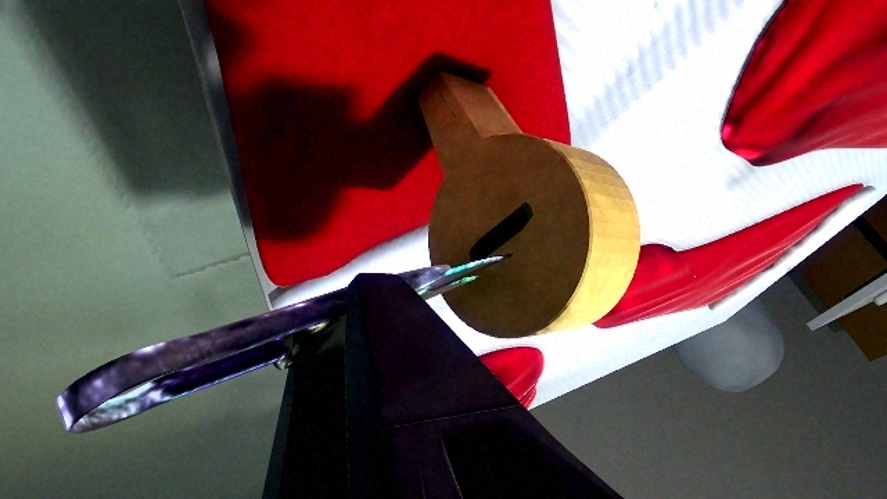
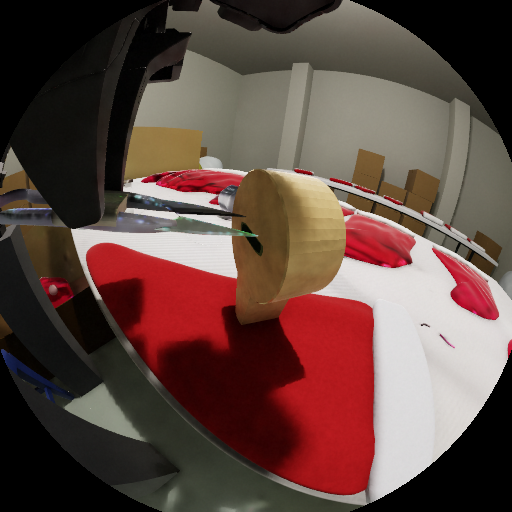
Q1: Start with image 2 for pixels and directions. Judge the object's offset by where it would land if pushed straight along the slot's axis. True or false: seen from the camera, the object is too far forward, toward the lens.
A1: True
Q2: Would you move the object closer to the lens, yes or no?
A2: No
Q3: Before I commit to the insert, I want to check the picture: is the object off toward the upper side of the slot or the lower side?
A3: It's off toward the upper side in the picture.
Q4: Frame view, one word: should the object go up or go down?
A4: down
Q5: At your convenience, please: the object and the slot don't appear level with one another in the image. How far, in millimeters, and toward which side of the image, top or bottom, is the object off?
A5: Toward the top, 4.3 mm
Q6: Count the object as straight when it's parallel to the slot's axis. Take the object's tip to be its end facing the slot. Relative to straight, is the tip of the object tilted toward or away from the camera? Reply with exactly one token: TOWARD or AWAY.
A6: AWAY
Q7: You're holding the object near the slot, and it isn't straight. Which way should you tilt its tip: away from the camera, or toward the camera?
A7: toward
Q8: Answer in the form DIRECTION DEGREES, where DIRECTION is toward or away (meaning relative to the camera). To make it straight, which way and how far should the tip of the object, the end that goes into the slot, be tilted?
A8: toward 8
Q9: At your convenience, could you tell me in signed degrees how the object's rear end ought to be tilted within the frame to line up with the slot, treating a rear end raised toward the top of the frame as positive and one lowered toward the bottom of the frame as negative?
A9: -9°
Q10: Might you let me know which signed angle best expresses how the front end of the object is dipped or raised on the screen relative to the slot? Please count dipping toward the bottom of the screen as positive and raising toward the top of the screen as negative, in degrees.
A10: +9°
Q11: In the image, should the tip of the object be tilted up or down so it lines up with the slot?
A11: up
